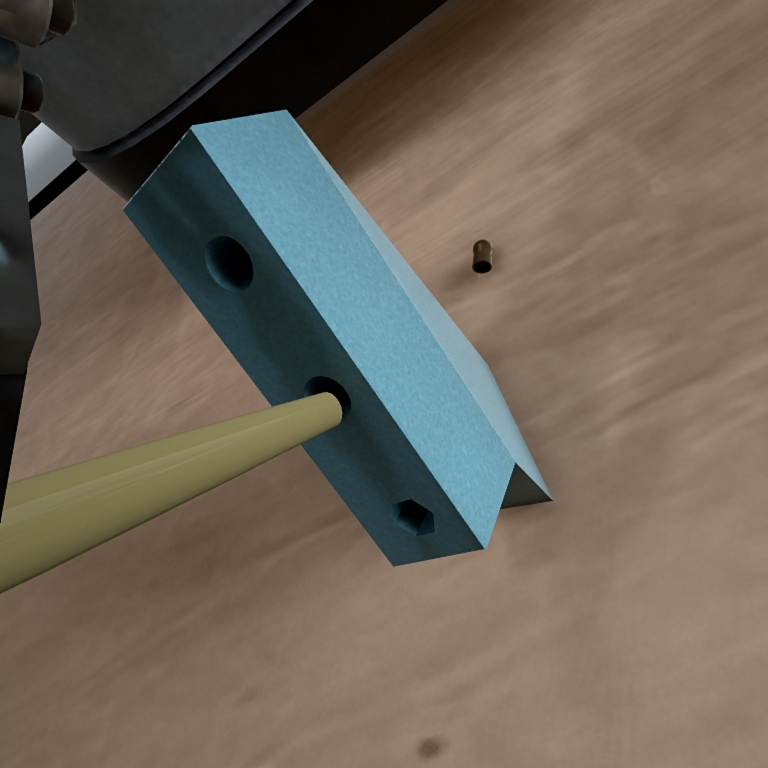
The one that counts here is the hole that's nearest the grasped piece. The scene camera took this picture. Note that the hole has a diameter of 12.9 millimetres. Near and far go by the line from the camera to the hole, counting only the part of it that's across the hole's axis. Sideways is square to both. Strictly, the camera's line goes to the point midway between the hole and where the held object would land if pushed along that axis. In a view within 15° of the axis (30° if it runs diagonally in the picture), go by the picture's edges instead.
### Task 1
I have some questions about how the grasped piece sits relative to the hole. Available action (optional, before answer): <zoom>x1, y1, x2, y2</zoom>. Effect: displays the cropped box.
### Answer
<zoom>210, 320, 450, 560</zoom>
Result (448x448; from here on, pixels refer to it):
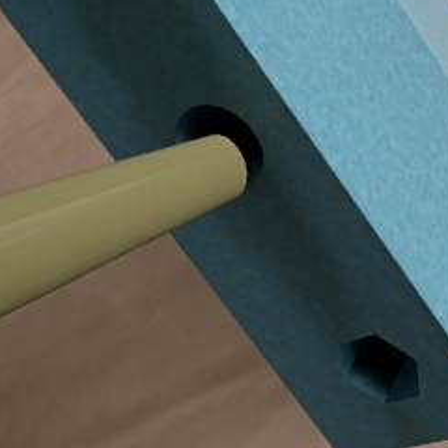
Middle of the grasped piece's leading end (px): (222, 167)
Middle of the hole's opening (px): (218, 148)
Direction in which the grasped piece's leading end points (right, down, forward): [0.62, -0.24, 0.75]
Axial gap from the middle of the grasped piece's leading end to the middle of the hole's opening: 1.6 mm
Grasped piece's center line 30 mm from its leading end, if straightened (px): (86, 318)
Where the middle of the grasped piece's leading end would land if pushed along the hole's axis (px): (227, 160)
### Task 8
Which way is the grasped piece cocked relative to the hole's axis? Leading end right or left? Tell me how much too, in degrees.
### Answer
Right, 20°
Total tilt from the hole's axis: 20°
